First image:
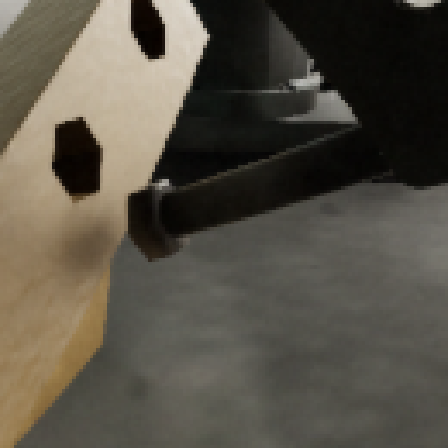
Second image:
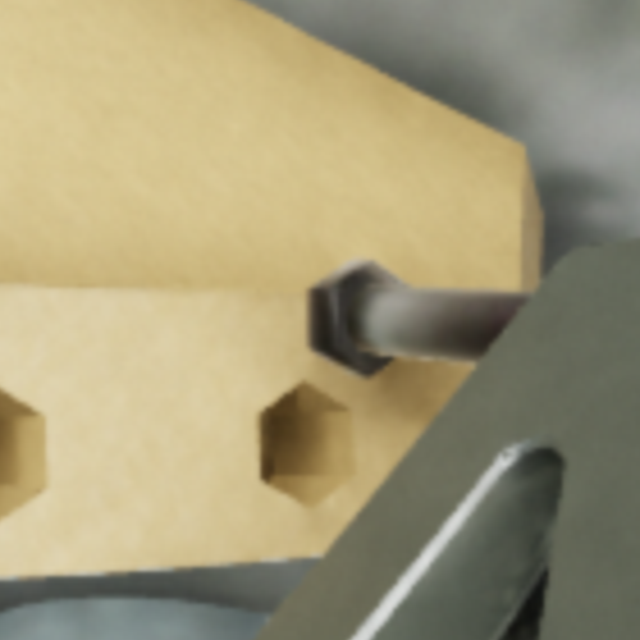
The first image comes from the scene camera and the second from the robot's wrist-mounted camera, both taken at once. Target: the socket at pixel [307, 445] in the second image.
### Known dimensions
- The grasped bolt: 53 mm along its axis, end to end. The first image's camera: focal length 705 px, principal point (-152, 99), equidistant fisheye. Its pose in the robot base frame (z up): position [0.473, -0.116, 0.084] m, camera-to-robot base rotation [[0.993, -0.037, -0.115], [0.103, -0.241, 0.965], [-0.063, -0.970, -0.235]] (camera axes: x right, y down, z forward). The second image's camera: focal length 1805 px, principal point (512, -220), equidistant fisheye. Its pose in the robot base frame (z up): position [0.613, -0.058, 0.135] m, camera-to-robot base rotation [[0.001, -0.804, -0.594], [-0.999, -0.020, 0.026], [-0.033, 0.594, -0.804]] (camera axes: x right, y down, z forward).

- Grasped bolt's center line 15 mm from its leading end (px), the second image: (458, 325)

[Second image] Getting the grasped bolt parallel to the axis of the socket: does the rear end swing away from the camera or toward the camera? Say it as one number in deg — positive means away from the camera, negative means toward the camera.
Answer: +5
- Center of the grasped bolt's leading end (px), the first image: (143, 224)

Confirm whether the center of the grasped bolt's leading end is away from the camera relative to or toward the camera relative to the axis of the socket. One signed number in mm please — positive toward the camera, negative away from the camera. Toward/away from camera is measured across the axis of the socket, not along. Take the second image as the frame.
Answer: -1.8

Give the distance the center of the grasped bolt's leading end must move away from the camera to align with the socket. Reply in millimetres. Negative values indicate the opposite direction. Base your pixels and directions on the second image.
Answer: -1.8
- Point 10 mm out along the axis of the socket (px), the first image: (150, 145)
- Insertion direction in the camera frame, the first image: [-0.55, 0.20, 0.81]
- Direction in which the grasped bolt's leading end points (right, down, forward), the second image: [-0.61, 0.20, 0.77]

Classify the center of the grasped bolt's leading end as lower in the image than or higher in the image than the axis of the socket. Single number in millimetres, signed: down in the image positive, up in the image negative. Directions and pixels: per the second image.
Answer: -10.0

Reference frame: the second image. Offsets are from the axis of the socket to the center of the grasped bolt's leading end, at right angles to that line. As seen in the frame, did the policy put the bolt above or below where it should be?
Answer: Above
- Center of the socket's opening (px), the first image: (78, 159)
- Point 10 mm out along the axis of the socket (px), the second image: (384, 441)
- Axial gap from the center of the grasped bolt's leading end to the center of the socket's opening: 4.4 mm
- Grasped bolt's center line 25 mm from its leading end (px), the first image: (337, 162)
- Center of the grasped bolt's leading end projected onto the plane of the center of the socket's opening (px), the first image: (113, 227)

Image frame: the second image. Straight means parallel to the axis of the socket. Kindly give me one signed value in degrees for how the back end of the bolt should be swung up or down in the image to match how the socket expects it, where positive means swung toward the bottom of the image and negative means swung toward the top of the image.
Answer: -7°
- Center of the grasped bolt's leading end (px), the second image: (346, 316)
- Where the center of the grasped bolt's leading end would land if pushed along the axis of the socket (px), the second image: (313, 321)
